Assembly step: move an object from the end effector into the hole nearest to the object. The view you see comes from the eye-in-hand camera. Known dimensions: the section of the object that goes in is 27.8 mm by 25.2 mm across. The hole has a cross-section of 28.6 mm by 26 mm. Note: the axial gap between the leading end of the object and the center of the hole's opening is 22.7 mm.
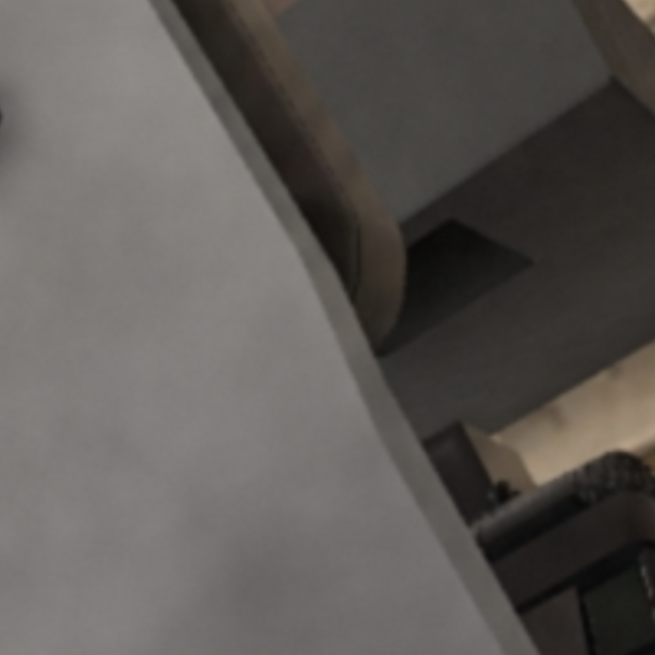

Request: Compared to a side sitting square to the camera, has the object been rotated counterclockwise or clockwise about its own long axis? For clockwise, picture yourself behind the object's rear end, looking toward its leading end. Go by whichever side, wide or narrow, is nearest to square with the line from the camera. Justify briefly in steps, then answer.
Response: Across its leading end, its midline runs from (326, 525) to (490, 435)
Square to the camera, that would run from (320, 521) to (494, 440)
So it's rolled about 14° counterclockwise
Answer: counterclockwise
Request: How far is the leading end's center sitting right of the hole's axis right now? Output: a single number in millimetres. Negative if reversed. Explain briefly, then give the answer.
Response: Leading end at (407, 481), hole at (414, 294)
Gap along the axis ≈ 22.7 mm
Pushed straight in, it lands at (337, 330)
Its miss has a component of 85.4 px left
Scale that way ≈ 7.57 px/mm
Offset = 85.4 / 7.57 = 11.3 mm
Answer: -11.3
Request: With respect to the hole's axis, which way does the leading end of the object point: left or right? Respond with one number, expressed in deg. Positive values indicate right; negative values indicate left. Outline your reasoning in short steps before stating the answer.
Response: Leading end at (407, 481)
10 mm back along its center line: (439, 550)
If it were straight, that would be at (439, 550)
The difference has a component of 0.6 px right
At about 7.91 px/mm, that's 0.6 / 7.91 = 0.1 mm
Its rear end leans asin(0.1 / 10) = 1° that way, so its leading end points left
Answer: -1
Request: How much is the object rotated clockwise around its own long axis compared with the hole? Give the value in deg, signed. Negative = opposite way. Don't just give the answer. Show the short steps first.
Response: Across its leading end, its midline runs from (326, 525) to (490, 435)
Matched to the hole, that would run from (332, 526) to (486, 433)
So it's rolled about 8° clockwise
Answer: 8
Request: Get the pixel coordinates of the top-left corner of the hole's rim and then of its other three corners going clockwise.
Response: (283, 328), (451, 217), (536, 262), (384, 358)
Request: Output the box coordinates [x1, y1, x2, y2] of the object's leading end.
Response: [284, 417, 518, 534]
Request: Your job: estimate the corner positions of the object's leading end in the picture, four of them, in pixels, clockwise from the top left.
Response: (284, 514), (458, 417), (518, 450), (363, 534)
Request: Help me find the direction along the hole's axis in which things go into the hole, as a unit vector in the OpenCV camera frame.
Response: [-0.40, -0.88, 0.27]
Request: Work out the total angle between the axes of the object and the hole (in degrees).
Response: 0
